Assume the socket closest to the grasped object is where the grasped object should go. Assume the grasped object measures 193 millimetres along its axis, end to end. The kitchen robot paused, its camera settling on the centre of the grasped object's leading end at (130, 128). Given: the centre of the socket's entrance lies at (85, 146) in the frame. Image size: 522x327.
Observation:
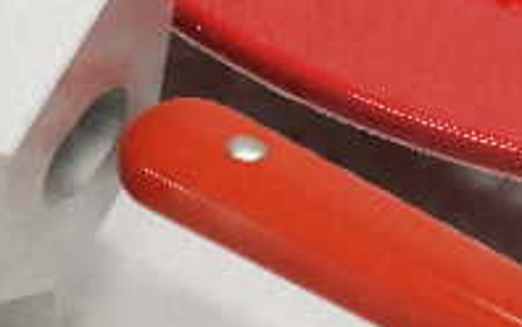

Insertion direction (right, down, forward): [-0.90, -0.38, 0.23]
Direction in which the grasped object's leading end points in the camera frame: [-0.85, -0.40, 0.35]
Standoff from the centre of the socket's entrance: 0.4 mm
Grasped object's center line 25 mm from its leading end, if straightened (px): (306, 206)
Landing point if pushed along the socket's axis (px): (127, 126)
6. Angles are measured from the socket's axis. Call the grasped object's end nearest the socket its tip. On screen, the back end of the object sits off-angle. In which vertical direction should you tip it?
Up
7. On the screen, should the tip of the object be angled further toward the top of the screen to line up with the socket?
No
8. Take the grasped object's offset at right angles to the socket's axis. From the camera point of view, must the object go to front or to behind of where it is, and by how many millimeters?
To front, 11.2 mm
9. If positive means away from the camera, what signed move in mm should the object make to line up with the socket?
-11.2 mm
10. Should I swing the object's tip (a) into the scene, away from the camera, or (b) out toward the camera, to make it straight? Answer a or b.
b
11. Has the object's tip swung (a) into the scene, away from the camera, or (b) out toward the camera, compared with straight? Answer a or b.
a
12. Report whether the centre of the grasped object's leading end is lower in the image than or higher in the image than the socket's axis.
Higher
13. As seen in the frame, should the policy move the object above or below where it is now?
Below
